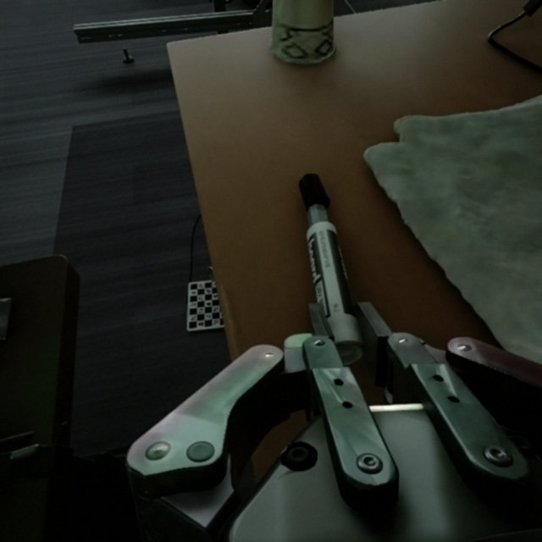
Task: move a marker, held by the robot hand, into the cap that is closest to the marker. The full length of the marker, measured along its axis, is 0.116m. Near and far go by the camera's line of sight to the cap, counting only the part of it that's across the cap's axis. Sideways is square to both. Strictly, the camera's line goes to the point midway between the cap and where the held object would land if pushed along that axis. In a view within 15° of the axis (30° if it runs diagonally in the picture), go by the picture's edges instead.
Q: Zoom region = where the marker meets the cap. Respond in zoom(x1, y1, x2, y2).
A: zoom(290, 180, 390, 280)
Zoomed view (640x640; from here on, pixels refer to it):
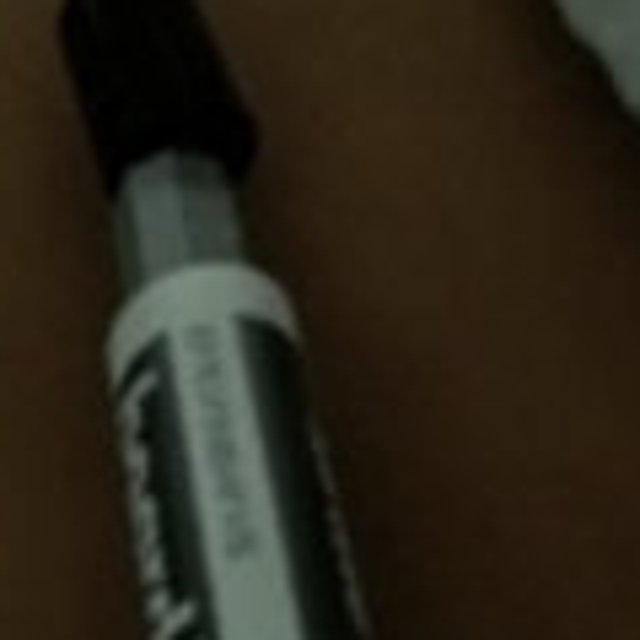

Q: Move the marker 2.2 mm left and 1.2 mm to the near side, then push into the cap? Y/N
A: No. That move goes the wrong way. Swing the marker's rear end 5° right and 16° to the far side, pivoting on its leading end. Move the marker 2.2 mm right and 1.2 mm to the near side. Then slide it straight in.

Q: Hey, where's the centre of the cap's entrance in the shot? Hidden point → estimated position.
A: (182,164)

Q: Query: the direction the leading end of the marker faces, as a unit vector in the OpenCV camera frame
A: [-0.01, -0.66, 0.75]

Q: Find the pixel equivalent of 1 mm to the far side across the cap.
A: 6.2

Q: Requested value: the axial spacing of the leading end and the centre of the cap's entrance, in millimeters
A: 3.7

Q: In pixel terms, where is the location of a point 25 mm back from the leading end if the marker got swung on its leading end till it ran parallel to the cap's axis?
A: (241,378)

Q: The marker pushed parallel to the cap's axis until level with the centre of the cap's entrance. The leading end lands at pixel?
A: (166,178)

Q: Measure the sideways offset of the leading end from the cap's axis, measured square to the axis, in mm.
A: 2.5
